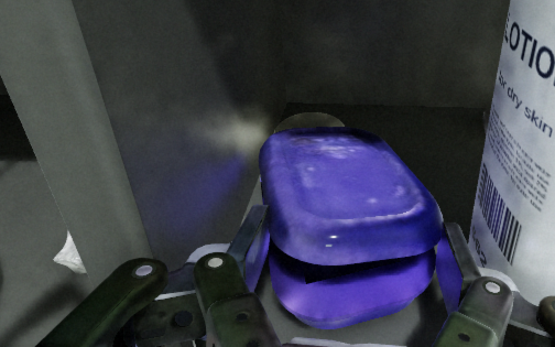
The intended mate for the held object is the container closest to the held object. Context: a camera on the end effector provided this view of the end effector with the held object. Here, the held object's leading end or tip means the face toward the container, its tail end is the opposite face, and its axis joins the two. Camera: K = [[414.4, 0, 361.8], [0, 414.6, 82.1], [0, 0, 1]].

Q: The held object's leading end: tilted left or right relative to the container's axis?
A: Left
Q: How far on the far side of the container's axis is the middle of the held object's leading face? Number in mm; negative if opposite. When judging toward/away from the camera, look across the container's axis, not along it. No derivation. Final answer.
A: -0.5
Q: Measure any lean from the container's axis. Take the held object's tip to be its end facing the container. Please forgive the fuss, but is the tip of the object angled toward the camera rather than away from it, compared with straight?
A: Yes
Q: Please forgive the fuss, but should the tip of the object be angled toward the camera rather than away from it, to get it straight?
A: No
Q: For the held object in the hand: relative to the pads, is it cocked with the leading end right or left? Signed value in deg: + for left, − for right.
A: 0
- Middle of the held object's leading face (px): (339, 185)
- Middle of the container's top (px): (338, 208)
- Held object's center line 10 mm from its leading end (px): (341, 166)
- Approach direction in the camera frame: [-0.01, 0.88, 0.47]
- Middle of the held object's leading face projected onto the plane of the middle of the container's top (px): (340, 208)
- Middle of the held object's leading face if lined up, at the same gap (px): (338, 184)
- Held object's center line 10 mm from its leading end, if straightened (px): (339, 169)
